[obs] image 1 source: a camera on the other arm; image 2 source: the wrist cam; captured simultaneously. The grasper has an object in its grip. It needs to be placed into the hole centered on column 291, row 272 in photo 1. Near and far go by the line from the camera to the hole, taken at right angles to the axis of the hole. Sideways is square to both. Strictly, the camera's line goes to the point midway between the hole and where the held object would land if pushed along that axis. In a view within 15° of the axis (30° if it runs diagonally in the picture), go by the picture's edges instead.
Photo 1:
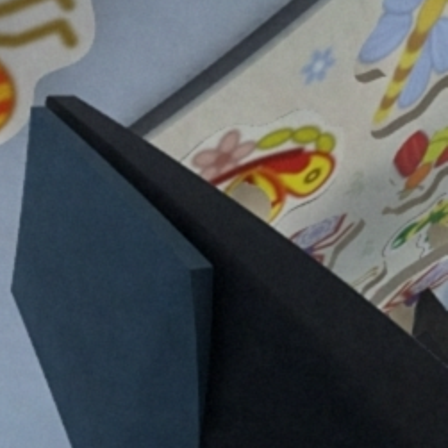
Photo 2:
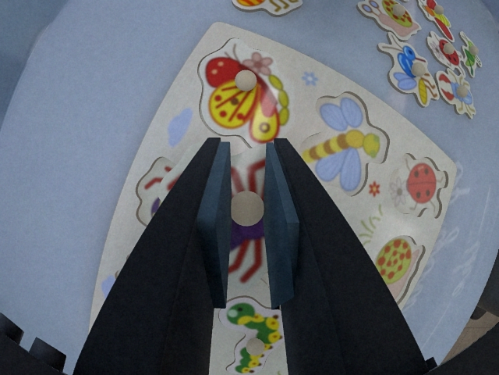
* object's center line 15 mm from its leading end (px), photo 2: [240, 222]
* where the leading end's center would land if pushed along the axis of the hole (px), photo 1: [345, 219]
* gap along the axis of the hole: 35.3 mm
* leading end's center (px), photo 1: [391, 303]
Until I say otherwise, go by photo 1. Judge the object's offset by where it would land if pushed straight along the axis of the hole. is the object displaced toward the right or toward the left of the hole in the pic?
toward the right
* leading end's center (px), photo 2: [241, 215]
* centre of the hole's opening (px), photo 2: [188, 206]
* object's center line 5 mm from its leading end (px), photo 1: [397, 316]
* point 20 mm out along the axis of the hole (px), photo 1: [312, 316]
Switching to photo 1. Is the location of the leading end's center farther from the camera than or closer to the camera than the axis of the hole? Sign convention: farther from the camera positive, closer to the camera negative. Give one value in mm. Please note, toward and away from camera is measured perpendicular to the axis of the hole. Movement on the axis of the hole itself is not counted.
-11.9
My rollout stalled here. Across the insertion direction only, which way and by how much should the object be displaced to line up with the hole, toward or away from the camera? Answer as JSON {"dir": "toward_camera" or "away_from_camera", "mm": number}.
{"dir": "away_from_camera", "mm": 11.9}
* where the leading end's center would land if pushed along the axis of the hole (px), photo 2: [241, 206]
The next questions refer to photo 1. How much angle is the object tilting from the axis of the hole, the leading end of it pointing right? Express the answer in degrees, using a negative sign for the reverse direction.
+1
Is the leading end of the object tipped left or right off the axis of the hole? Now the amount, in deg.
right, 1°
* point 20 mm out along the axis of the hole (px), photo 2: [177, 211]
